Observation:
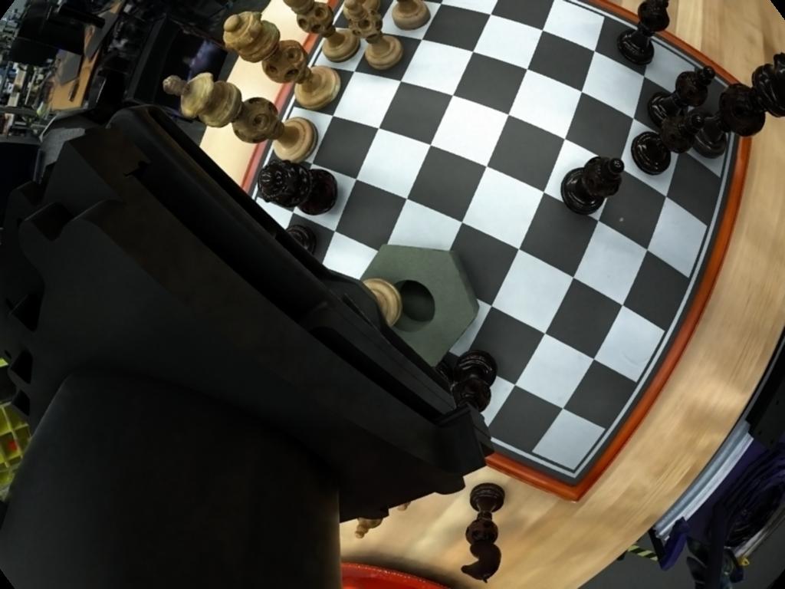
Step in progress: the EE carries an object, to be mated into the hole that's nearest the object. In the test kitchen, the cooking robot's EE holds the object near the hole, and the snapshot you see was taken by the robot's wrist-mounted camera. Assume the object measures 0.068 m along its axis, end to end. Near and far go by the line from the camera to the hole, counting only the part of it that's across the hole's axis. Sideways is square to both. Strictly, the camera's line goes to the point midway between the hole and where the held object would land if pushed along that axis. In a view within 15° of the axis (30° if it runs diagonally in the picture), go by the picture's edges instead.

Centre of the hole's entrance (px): [409, 306]
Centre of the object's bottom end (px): [378, 303]
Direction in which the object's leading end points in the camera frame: [0.30, -0.12, 0.95]
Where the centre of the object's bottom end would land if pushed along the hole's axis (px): [381, 302]
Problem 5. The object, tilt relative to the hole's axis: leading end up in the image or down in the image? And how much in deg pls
0°
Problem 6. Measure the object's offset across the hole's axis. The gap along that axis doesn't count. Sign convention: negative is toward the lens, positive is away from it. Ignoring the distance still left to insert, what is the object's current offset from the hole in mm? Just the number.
13.4
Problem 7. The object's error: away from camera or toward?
Away from the camera.
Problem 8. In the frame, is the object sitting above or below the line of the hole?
Above
